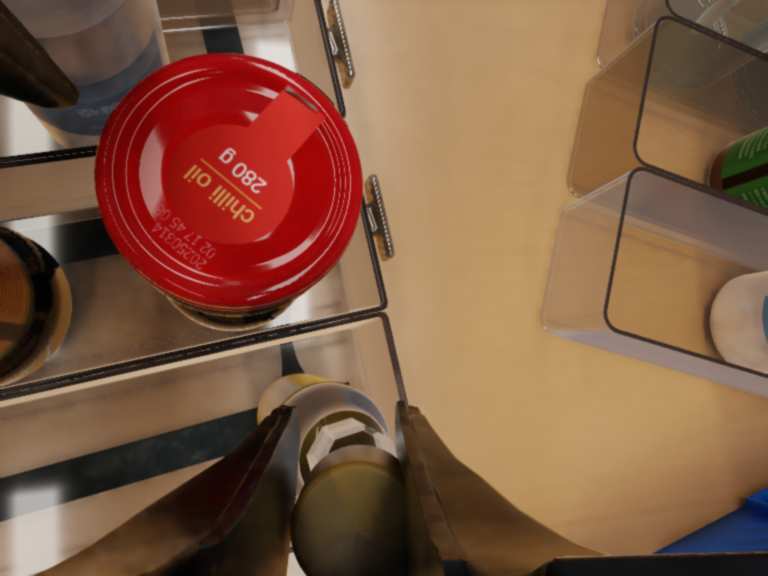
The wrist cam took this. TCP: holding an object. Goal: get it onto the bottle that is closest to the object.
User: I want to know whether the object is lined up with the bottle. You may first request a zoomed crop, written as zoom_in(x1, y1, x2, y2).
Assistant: zoom_in(230, 306, 500, 576)
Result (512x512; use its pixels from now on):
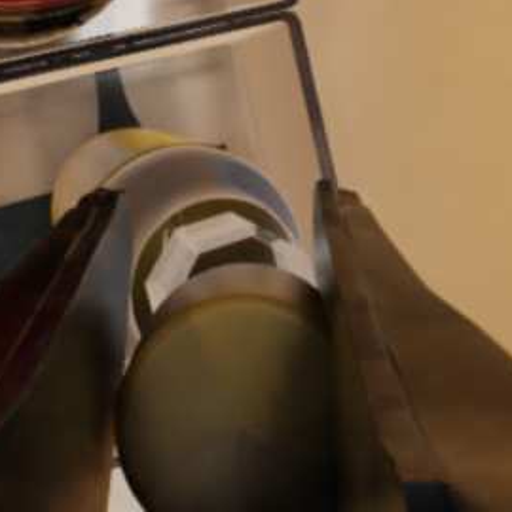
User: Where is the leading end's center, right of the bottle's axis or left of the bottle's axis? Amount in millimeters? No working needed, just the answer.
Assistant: left, 0.6 mm
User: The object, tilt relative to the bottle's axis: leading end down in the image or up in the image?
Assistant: up
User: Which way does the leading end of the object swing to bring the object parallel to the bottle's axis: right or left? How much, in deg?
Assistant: left, 13 deg
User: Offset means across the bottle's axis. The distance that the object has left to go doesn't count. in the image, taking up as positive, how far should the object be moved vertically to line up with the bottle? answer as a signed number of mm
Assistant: +7.0 mm
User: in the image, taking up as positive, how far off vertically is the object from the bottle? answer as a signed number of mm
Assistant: -7.0 mm
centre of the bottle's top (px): (244, 310)
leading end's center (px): (245, 374)
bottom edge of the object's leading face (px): (245, 489)
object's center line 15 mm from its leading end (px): (242, 415)
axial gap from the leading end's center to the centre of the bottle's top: 3.8 mm
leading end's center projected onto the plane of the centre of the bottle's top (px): (239, 367)
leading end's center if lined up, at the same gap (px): (250, 315)
